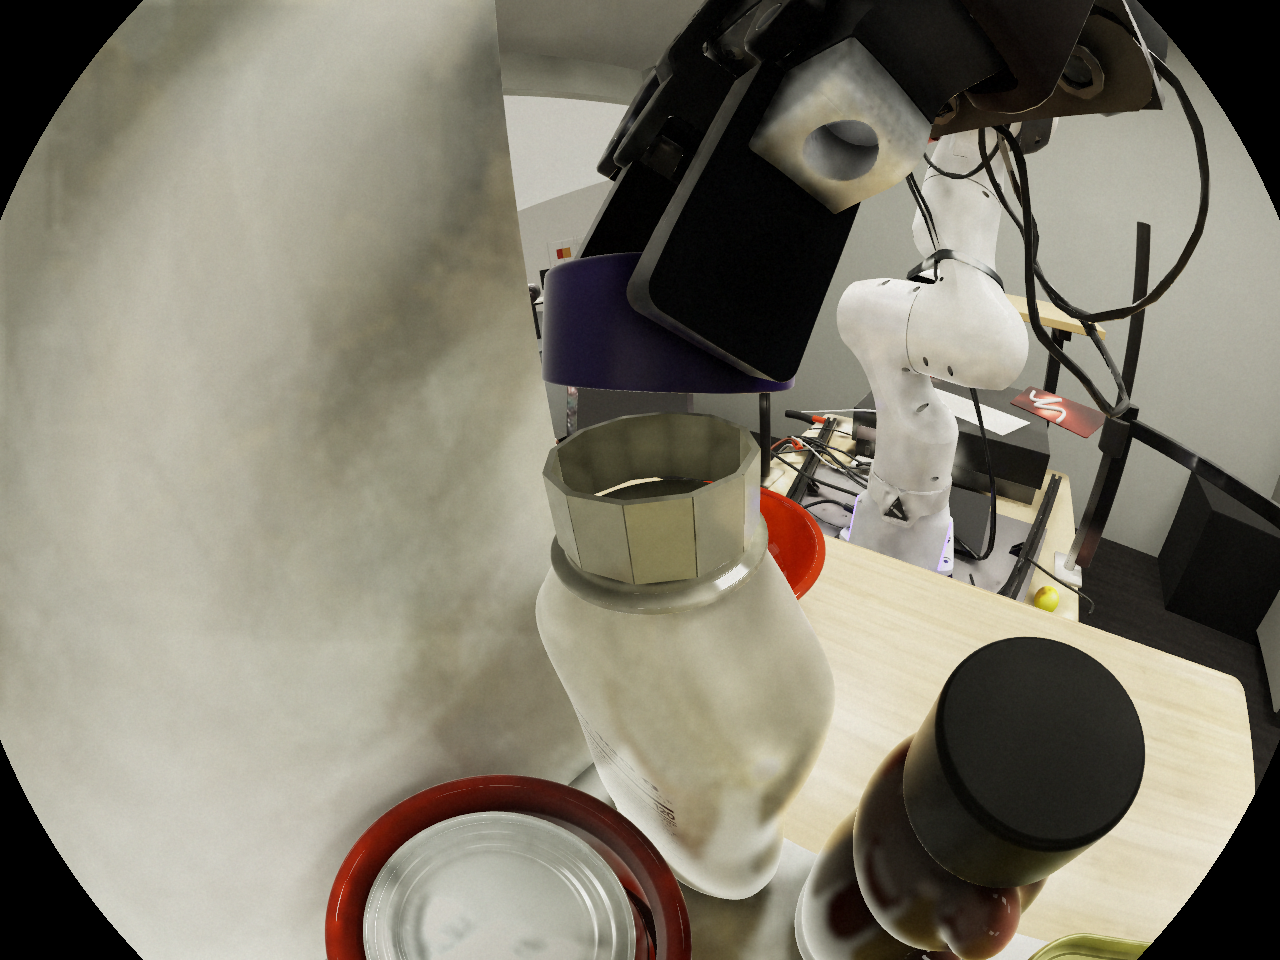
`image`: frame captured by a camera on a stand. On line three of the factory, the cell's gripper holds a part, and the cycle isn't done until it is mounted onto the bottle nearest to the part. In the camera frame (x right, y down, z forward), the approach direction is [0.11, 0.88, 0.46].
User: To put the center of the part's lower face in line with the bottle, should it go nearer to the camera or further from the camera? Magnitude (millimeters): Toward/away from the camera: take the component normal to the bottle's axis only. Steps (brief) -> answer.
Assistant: Lower end at [670, 379], bottle at [650, 448]
Gap along the axis ≈ 10.6 mm
Pushed straight on, it lands at [675, 438]
Its miss has a component of 7.1 px further from the camera
Scale that way ≈ 2.35 px/mm
Offset = 7.1 / 2.35 = 3.0 mm
So: Nearer, 3.0 mm

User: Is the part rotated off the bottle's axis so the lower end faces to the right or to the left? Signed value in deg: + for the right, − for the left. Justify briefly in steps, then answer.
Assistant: Lower end at [670, 379]
10 mm back along its center line: [671, 318]
If it were straight, that would be at [664, 319]
The difference has a component of 7.3 px to the right
At about 6.25 px/mm, that's 7.3 / 6.25 = 1.2 mm
Its upper end leans asin(1.2 / 10) = 7° that way, so its lower end points to the left
So: -7

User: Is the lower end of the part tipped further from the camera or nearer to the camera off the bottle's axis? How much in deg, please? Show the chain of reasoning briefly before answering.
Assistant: If it were straight, the part would be seen about 74° from end-on
It's seen about 85° from end-on
Its upper end leans 85 - 74 = 11° further from the camera, so its lower end points nearer to the camera
So: Nearer, 11°
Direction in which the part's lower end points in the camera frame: [-0.01, 0.95, 0.30]
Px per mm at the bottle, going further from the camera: 2.4
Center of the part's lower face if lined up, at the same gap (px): [643, 387]
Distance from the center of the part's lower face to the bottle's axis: 5.4 mm
